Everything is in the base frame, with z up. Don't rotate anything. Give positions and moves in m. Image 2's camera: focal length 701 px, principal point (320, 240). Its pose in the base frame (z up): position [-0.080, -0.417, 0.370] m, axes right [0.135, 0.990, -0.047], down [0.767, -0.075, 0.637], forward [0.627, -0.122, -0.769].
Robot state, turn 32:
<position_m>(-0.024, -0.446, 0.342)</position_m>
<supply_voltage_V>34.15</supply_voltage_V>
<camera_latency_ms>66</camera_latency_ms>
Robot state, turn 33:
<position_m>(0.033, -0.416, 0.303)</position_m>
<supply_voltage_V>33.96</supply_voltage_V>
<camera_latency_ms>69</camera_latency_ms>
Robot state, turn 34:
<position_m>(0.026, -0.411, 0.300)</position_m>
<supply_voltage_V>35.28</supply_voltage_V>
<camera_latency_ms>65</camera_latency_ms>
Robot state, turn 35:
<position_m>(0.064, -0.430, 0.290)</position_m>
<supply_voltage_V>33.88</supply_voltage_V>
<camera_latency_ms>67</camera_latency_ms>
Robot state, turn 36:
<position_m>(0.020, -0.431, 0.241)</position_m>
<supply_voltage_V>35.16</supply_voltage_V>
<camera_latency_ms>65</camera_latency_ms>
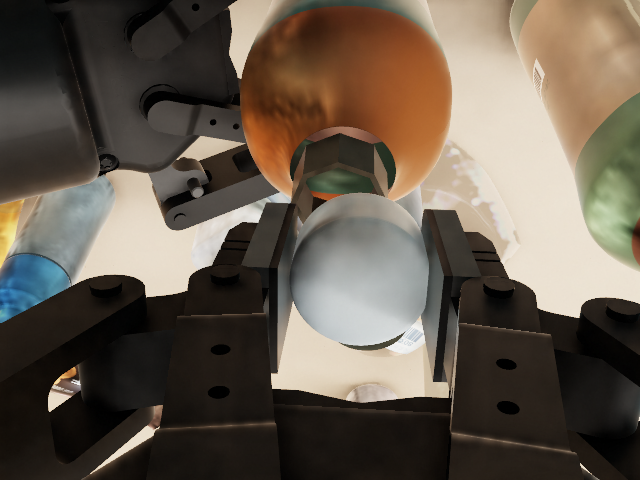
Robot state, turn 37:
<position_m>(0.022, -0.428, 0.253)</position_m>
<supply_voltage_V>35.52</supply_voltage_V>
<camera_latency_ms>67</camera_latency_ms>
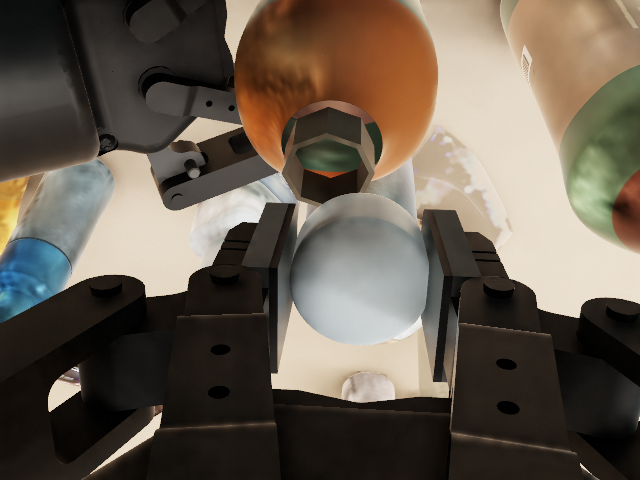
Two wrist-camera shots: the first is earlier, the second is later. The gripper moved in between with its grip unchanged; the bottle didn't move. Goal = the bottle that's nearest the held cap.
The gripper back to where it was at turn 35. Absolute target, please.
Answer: (0.064, -0.430, 0.290)
